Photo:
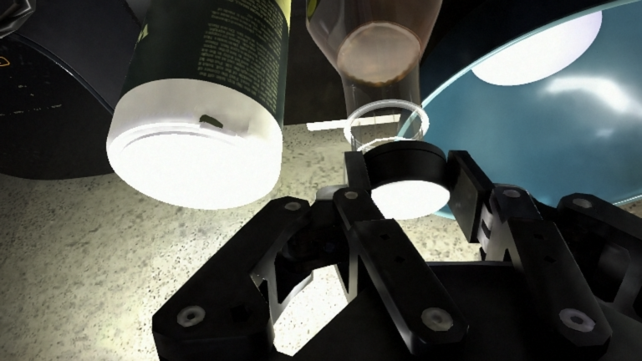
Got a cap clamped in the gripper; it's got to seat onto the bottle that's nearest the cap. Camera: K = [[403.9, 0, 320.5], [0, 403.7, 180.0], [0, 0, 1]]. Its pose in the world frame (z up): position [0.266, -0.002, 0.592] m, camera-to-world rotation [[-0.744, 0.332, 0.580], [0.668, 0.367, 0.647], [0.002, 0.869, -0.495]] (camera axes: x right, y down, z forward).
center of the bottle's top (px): [388, 158]
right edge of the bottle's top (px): [426, 154]
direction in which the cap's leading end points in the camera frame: [-0.01, -0.86, 0.51]
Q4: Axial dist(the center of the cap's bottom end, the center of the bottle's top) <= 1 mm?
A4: no
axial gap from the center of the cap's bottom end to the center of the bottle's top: 5.3 mm
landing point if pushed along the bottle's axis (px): [398, 154]
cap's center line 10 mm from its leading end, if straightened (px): [402, 185]
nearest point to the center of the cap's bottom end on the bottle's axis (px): [389, 168]
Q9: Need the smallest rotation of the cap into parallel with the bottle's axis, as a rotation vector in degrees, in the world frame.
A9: [-1, 1, 0]
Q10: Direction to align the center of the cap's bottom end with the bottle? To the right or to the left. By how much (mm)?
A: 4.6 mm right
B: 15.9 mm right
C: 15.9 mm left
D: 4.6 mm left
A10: D
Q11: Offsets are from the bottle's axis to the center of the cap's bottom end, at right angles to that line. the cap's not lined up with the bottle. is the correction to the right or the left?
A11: to the left
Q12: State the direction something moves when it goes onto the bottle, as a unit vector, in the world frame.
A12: [0.00, 0.00, -1.00]
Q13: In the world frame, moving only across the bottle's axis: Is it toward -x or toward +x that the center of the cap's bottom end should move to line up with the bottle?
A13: +x
